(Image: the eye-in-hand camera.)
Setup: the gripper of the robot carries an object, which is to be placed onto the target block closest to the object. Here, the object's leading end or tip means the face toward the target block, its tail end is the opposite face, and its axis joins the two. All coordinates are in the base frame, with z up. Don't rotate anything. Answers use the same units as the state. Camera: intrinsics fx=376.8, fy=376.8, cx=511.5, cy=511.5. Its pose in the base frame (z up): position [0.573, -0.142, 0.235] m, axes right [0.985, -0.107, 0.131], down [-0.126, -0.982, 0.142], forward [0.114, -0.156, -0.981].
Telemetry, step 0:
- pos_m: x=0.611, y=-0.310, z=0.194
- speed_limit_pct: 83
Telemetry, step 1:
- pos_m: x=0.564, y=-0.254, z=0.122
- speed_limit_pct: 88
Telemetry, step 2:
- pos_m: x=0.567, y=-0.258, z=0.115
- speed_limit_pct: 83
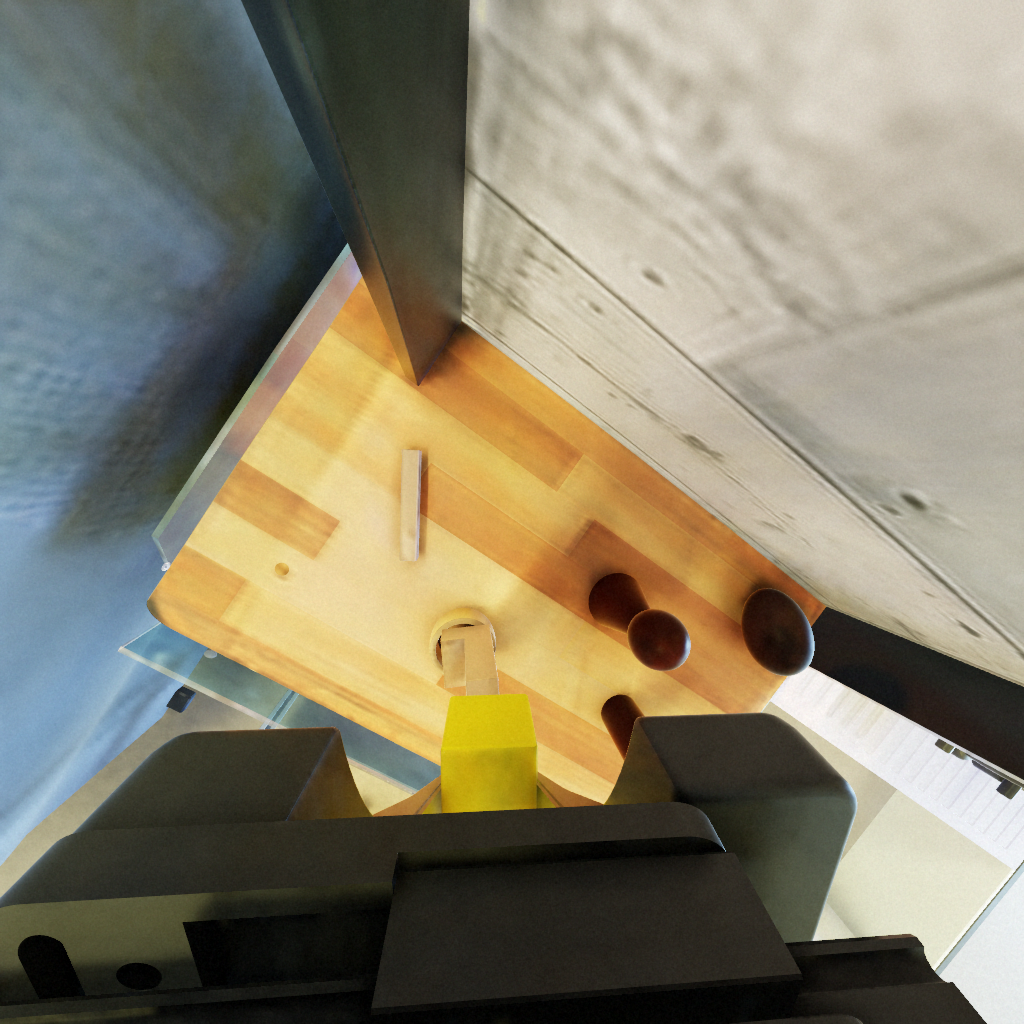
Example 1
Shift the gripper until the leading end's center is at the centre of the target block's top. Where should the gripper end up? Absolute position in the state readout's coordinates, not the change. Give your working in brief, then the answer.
Now at x=0.567, y=-0.258, z=0.115
Move by x=0.000, y=0.000, z=-0.036
x: 0.567 + 0.000 = 0.567
y: -0.258 + 0.000 = -0.258
z: 0.115 - 0.036 = 0.079
Answer: x=0.567, y=-0.258, z=0.079
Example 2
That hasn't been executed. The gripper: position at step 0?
x=0.611, y=-0.310, z=0.194
